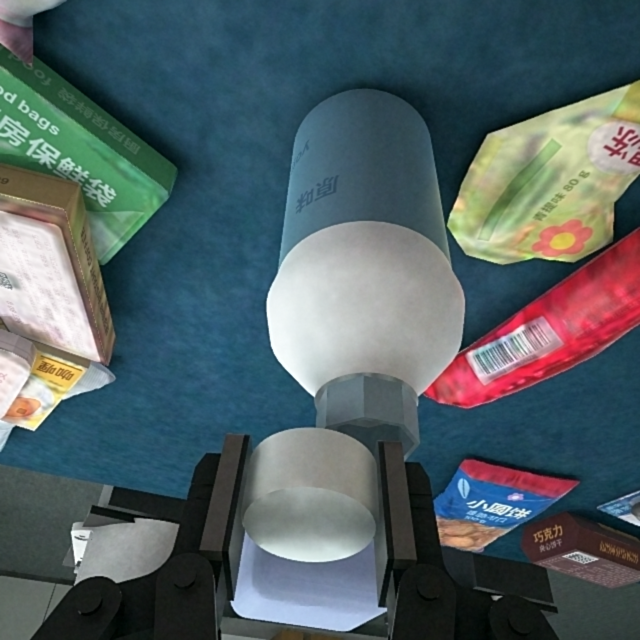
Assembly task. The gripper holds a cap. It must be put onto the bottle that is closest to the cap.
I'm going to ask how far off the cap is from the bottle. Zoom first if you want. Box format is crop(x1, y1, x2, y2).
crop(120, 260, 500, 640)
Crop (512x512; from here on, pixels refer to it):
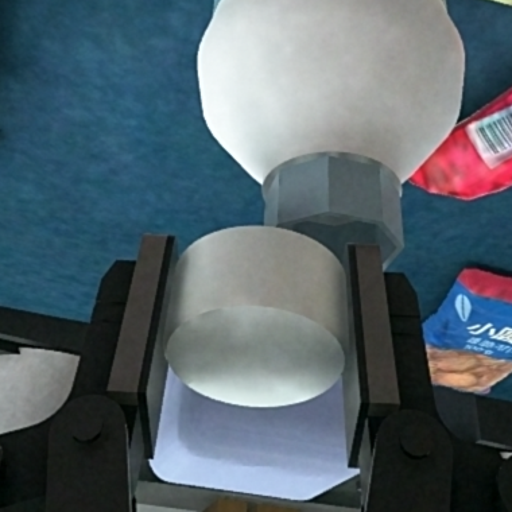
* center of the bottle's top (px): [332, 248]
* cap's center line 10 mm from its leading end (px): [257, 325]
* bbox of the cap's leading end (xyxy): [174, 225, 346, 334]
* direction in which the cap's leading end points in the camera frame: [0.05, -0.61, 0.79]
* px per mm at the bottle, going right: 4.6
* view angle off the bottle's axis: 61°
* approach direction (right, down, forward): [0.04, -0.75, 0.66]
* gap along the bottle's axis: 9 mm
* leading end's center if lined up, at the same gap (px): [333, 287]
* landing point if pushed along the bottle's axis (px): [262, 245]

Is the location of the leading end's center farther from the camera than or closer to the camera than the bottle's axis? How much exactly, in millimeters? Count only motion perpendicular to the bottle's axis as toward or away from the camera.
1 mm closer

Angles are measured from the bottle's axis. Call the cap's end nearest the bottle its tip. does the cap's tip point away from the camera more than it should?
yes

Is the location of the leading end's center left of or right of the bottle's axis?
left
